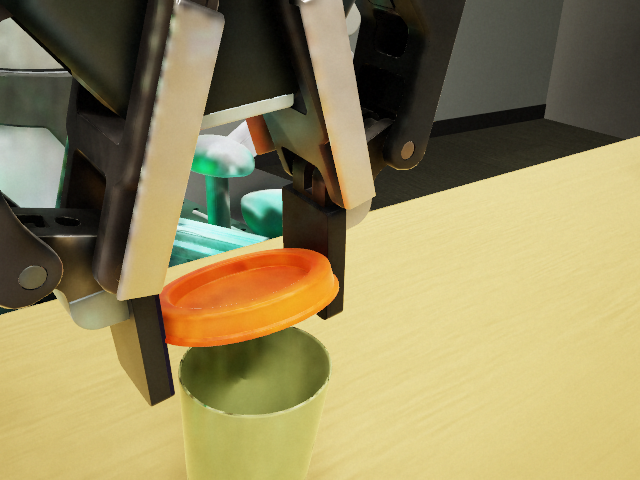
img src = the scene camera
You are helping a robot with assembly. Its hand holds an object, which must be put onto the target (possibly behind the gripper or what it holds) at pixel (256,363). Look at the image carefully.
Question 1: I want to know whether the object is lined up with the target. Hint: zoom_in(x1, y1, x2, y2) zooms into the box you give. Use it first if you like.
zoom_in(90, 140, 430, 480)
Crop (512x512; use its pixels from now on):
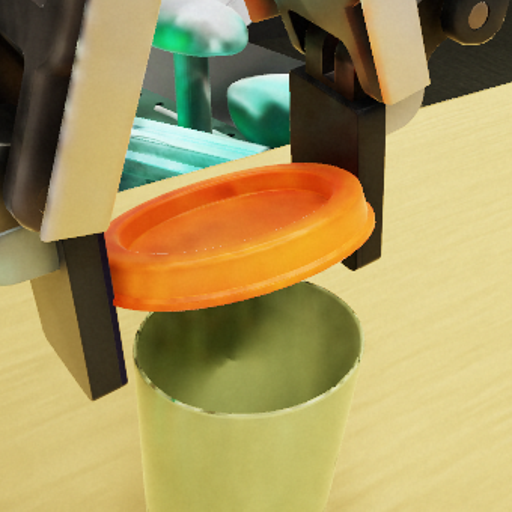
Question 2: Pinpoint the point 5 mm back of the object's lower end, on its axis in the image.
[231, 220]
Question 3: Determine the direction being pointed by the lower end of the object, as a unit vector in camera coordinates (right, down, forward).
[0.20, 0.95, 0.24]
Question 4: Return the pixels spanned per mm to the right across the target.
5.2
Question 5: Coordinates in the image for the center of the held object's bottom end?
[237, 246]
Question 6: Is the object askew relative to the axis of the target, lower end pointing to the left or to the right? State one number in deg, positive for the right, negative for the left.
12
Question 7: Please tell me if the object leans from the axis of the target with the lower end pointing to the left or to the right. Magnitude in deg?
Right, 12 degrees
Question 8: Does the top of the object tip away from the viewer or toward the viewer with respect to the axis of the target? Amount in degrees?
Away, 11 degrees
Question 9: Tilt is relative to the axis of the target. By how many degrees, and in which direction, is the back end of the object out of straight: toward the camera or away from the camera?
11°, away from the camera
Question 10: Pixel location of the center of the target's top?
[250, 336]
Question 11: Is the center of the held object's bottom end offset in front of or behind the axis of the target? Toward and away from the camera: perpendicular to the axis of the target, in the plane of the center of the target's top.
In front
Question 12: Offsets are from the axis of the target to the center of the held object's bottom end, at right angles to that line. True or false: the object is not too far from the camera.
True
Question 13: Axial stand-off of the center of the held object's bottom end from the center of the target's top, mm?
21.5 mm
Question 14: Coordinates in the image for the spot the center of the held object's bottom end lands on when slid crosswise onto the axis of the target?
[248, 238]
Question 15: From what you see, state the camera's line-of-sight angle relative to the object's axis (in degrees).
72 degrees
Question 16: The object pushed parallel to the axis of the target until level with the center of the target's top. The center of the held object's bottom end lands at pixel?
[240, 345]
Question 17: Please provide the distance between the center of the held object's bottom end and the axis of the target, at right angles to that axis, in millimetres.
3.3 mm
